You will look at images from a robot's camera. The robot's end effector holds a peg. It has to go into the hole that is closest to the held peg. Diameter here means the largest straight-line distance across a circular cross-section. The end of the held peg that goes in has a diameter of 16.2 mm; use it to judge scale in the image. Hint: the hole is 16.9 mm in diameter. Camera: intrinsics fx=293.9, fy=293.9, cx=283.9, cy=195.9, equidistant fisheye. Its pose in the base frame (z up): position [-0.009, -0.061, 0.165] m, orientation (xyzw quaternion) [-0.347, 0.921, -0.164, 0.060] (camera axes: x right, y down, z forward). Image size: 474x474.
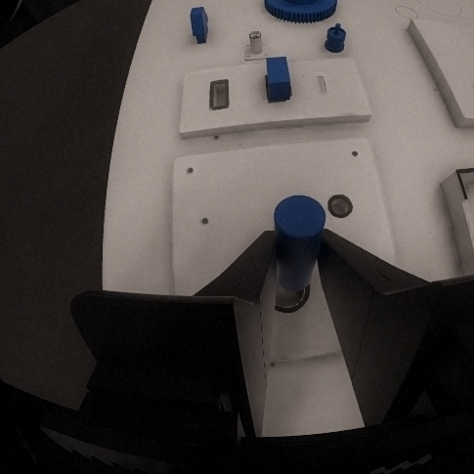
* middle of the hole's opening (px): [286, 289]

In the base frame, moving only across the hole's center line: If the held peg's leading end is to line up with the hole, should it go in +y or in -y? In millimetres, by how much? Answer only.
7.1 mm +y

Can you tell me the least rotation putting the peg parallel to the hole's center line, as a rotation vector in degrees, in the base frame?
[-13, -11, 0]

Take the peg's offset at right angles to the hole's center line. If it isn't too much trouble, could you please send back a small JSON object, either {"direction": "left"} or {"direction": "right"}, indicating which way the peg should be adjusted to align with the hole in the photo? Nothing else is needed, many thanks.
{"direction": "left"}

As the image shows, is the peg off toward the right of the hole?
Yes

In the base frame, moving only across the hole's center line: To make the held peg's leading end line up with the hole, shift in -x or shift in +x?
-x

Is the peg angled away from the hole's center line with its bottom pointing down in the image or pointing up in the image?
down

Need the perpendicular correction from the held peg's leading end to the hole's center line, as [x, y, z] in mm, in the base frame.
[-1.9, 7.1, 0.0]
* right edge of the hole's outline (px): [305, 289]
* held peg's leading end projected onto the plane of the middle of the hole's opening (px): [293, 275]
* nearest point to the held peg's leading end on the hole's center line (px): [286, 289]
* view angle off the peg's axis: 22°
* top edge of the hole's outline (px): [286, 271]

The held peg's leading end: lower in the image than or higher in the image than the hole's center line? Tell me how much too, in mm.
6.6 mm higher

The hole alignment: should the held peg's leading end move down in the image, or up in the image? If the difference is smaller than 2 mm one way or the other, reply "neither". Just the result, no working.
down
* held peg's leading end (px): [294, 274]
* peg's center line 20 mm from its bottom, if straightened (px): [295, 270]
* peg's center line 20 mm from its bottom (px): [295, 256]
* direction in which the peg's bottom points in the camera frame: [-0.01, 0.60, 0.80]
